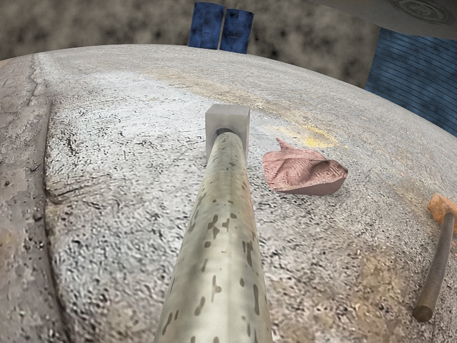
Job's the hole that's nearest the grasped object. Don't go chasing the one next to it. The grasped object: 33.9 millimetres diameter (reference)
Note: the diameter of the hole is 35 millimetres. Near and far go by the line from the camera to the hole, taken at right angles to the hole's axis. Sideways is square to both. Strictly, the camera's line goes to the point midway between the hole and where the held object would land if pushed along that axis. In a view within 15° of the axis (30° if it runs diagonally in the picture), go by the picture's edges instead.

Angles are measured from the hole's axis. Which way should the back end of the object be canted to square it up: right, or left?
It should be canted left.
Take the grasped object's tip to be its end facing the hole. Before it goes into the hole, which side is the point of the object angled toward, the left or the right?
It's angled toward the left.
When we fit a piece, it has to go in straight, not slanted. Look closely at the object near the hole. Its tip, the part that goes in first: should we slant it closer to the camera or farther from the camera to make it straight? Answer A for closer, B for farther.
A
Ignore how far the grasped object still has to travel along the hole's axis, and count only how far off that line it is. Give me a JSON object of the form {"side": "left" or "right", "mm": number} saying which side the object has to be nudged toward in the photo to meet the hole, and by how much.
{"side": "left", "mm": 6.5}
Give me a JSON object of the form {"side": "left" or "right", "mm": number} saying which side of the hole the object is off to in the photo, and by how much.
{"side": "right", "mm": 6.5}
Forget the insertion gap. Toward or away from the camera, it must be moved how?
Away from the camera
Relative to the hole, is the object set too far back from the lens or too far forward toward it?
Too far forward toward the lens, 3.9 mm.
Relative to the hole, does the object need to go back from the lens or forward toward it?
Back from the lens, 3.9 mm.
